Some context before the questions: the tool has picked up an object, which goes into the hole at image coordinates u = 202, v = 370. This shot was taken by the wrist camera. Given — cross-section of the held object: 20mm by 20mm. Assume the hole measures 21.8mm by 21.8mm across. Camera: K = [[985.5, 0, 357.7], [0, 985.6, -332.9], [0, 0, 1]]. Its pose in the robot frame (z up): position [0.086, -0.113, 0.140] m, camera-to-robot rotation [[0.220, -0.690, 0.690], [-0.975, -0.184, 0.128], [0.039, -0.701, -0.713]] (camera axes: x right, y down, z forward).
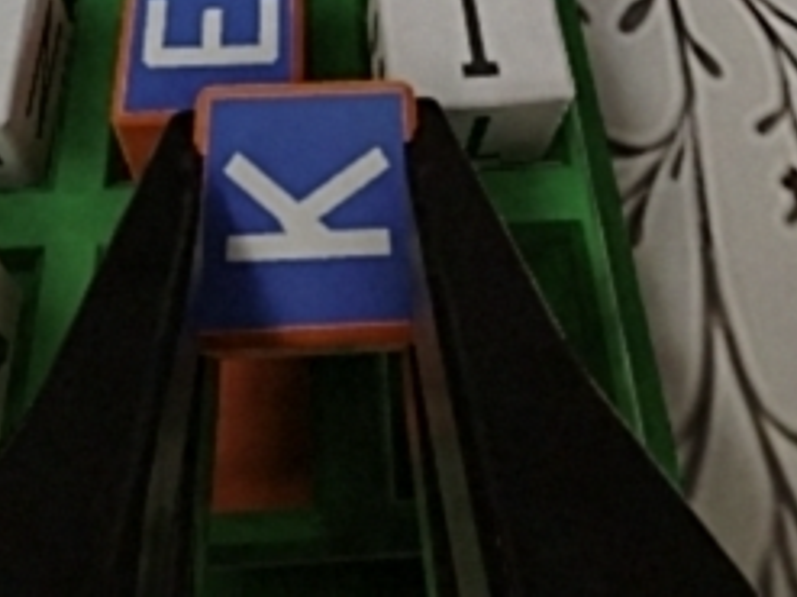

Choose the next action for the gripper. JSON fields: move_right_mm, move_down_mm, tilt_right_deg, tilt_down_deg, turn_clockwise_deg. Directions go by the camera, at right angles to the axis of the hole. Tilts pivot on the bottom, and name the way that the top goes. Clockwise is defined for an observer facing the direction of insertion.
{"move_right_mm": -10.2, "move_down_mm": 10.0, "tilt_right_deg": 0, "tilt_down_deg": -7, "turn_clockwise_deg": 0}
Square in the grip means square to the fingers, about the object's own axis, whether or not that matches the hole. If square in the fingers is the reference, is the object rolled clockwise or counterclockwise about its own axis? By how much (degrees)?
0 degrees
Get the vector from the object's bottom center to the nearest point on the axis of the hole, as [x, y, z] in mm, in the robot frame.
[-12.0, 7.7, 0.0]
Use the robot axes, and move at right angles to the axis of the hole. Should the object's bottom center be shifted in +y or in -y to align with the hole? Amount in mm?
7.7 mm +y
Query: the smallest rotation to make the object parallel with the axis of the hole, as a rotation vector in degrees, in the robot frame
[-2, 7, 0]
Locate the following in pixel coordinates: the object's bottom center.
[307, 236]
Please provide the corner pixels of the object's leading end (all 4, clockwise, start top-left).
[212, 134], [398, 126], [412, 350], [203, 361]
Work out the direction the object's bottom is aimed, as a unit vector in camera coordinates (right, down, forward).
[-0.04, 0.60, 0.80]
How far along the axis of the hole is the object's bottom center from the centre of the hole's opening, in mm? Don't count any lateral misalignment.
Hard to tell when looking along the axis: roughly 3 to 17 mm. A look from the side would settle it.
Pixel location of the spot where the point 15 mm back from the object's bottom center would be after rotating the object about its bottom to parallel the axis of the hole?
[307, 188]
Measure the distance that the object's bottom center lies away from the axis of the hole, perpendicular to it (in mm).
14.2
